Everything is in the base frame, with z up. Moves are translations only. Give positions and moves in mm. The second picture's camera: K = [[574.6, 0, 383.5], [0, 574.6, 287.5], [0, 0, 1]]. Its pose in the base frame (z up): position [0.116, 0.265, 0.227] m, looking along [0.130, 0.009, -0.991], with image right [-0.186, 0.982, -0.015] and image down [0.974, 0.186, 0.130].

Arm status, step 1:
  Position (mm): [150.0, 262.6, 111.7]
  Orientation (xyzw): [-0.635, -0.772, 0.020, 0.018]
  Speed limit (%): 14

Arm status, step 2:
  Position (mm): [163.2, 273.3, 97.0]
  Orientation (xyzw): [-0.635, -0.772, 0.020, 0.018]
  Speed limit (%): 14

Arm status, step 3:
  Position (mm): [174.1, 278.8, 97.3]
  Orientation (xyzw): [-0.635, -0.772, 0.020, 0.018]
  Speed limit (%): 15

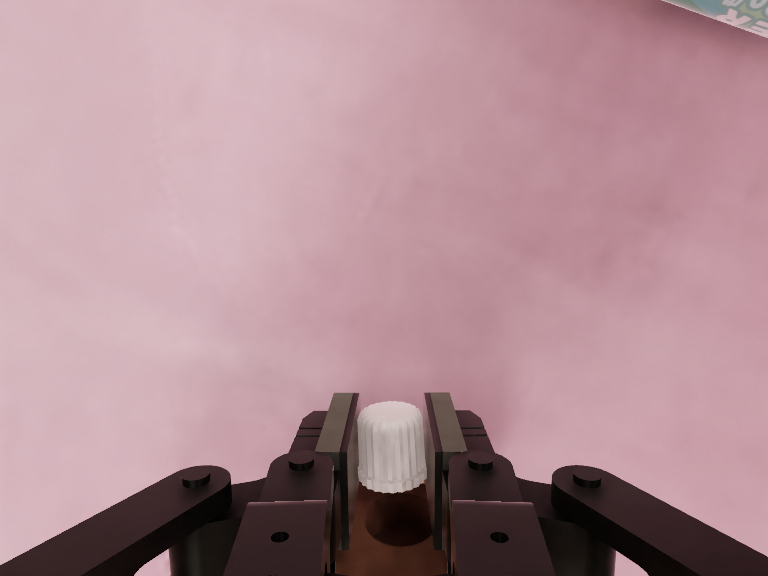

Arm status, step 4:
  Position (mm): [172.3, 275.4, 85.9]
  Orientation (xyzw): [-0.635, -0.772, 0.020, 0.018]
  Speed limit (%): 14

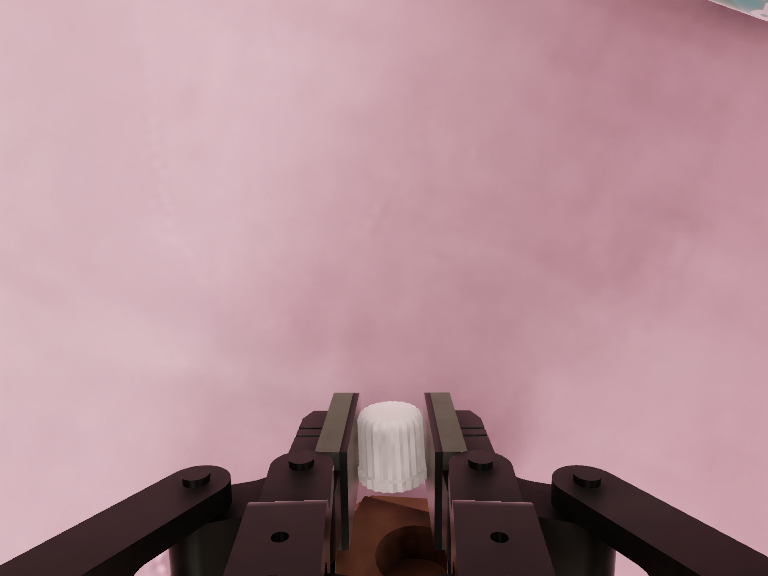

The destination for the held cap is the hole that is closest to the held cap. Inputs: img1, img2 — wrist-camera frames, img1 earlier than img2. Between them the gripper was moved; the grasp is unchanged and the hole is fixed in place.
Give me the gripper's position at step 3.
[174.1, 278.8, 97.3]

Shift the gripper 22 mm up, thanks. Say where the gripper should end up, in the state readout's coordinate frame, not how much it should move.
[172.3, 275.4, 107.9]
